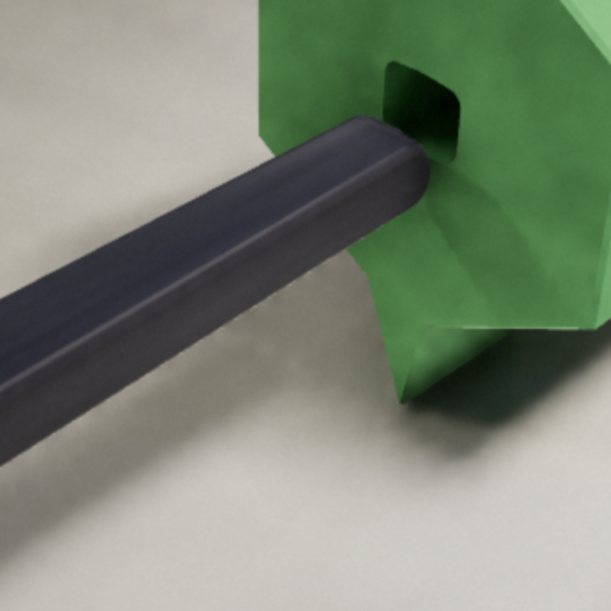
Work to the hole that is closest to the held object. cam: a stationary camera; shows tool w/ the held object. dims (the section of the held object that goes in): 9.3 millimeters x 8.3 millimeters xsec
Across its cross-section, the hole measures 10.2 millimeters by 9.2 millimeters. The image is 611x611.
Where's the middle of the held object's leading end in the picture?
(404, 149)

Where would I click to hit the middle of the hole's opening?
(420, 113)

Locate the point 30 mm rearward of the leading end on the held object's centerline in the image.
(115, 316)

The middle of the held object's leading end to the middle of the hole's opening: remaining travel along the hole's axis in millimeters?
2 mm

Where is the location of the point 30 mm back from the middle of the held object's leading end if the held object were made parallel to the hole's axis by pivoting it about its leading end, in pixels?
(107, 275)

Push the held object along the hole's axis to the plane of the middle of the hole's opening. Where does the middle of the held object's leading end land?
(418, 143)

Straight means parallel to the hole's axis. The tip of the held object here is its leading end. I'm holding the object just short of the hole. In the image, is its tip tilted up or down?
Up

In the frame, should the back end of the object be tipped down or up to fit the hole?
up

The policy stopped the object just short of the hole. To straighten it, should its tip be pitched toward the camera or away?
Its tip should be pitched away from the camera.

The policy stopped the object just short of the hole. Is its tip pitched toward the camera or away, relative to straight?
Its tip is pitched toward the camera.

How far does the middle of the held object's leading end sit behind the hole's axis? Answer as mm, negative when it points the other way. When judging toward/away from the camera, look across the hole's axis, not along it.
2

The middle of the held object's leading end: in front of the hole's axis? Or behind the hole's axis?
behind
